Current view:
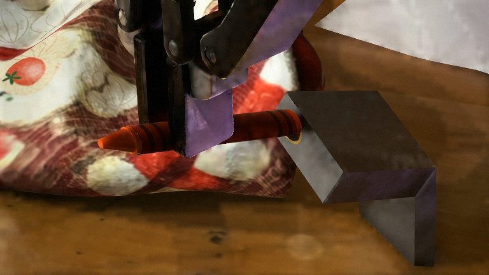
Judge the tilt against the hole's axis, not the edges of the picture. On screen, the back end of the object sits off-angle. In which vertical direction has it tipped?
Down

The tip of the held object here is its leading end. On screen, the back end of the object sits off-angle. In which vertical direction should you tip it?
Up

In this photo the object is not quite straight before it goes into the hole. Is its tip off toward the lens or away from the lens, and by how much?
Away from the lens, 4°

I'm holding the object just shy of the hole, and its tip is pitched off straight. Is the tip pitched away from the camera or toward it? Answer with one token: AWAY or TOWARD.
AWAY

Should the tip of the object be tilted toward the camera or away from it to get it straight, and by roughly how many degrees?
Toward the camera, 4°

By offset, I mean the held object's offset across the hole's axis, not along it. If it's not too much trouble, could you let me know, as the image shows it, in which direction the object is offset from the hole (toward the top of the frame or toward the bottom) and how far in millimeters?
Toward the top of the frame, 2 mm

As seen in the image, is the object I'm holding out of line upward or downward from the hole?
upward

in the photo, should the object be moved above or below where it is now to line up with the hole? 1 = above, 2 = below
2

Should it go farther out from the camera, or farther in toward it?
Farther out from the camera, 5 mm.

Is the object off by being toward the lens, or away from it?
Toward the lens, 5 mm.
